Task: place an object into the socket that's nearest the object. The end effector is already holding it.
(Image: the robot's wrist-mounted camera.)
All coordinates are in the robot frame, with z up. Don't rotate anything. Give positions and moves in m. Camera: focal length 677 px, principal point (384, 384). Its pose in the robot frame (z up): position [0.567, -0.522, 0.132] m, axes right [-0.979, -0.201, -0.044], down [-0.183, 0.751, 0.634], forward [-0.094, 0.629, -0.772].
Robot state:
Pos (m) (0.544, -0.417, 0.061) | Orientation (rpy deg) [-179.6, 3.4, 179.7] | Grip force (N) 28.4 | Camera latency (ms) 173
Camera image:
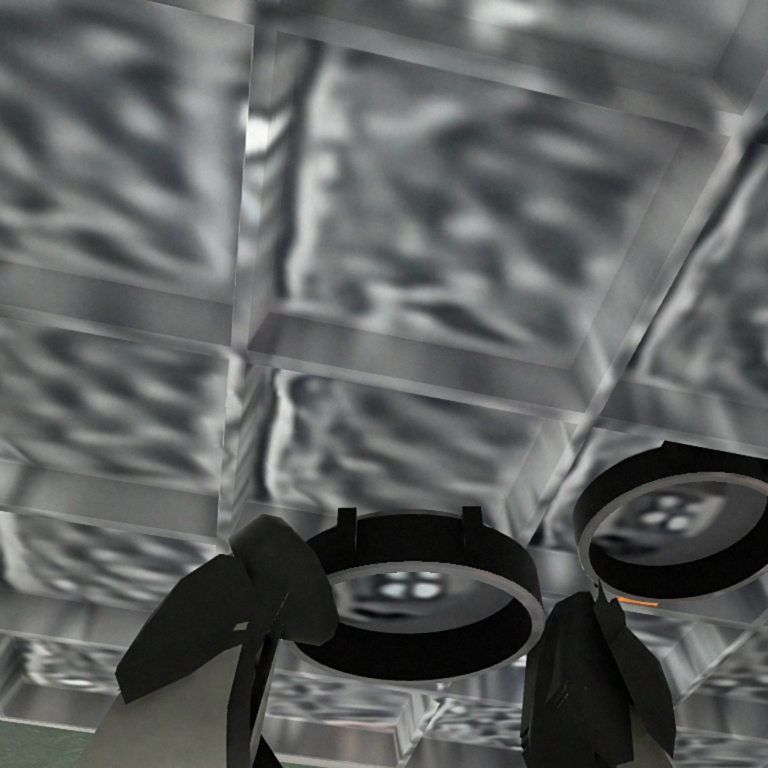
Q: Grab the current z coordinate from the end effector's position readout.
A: 0.061 m

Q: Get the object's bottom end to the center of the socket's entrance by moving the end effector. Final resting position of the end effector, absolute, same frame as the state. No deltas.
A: (0.548, -0.413, 0.037)
